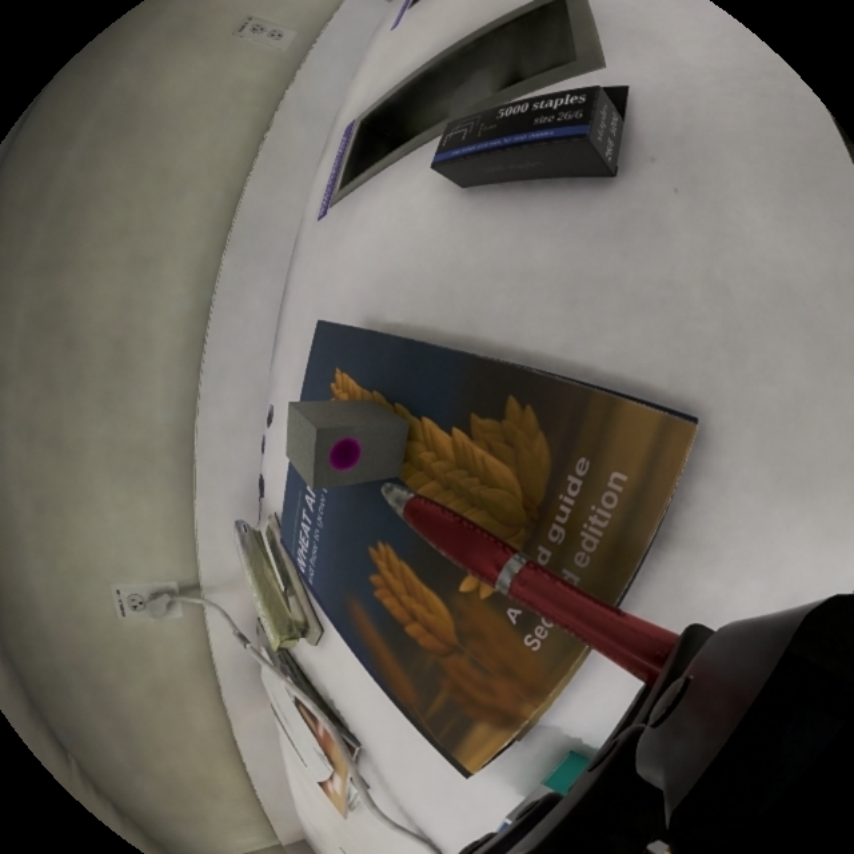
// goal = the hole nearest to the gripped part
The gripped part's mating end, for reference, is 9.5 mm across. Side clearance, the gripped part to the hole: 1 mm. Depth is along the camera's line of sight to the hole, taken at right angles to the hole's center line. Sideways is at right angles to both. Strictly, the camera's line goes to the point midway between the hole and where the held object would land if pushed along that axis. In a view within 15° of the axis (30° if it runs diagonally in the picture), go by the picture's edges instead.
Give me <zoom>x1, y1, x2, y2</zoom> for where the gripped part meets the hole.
<zoom>260, 390, 460, 590</zoom>
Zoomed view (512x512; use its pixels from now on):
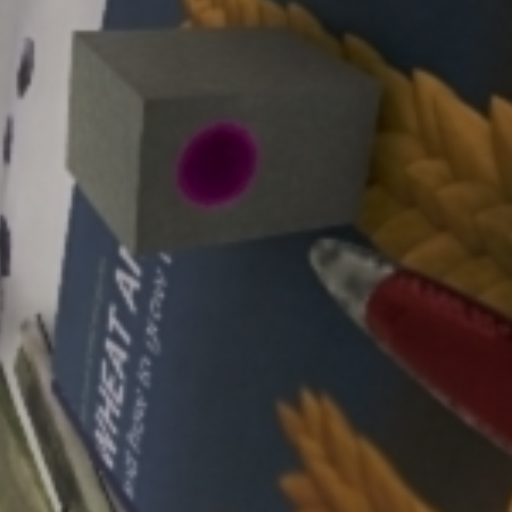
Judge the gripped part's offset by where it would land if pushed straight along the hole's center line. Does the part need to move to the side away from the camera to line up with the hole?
No
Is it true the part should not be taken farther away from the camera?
Yes
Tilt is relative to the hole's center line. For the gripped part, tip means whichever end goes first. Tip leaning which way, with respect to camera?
Toward the camera.
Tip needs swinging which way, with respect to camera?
Away from the camera.
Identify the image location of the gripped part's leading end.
(320, 251)
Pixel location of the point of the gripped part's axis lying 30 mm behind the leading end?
(477, 360)
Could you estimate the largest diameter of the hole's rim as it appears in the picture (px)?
74 px
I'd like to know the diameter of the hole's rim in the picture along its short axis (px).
60 px
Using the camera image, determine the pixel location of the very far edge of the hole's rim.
(240, 185)
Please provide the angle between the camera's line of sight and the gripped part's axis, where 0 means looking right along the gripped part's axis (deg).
47°
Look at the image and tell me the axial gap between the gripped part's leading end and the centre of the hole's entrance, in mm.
25 mm
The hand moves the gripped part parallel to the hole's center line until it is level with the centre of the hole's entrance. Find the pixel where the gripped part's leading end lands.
(234, 175)
